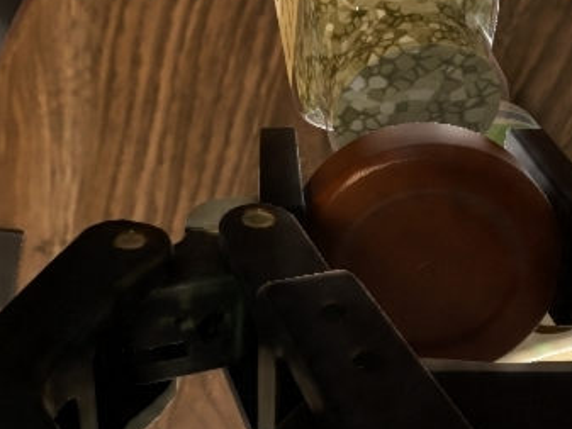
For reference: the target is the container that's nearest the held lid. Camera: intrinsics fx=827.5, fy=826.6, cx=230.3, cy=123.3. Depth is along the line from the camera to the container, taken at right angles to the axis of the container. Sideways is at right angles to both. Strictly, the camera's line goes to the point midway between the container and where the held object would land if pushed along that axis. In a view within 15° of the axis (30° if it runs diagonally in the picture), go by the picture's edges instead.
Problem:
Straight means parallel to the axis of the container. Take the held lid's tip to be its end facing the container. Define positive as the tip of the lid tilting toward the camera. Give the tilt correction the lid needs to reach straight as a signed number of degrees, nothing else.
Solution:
22
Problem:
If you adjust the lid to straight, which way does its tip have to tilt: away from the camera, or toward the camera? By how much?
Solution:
Toward the camera, 22 degrees
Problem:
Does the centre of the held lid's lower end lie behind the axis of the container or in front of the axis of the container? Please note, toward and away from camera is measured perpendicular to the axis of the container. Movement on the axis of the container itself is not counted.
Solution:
Behind
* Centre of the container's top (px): (417, 117)
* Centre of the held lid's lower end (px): (415, 239)
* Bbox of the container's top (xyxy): [327, 42, 509, 182]
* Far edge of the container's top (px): (437, 177)
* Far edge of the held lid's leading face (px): (453, 341)
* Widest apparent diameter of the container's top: 188 px
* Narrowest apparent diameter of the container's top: 133 px
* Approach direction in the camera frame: [-0.07, -0.64, 0.76]
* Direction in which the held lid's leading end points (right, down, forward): [0.04, -0.33, 0.94]
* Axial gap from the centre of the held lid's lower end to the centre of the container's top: 2.9 cm
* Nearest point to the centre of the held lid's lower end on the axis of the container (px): (456, 221)
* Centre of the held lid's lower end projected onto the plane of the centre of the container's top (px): (382, 134)
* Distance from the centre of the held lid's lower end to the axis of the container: 0.8 cm
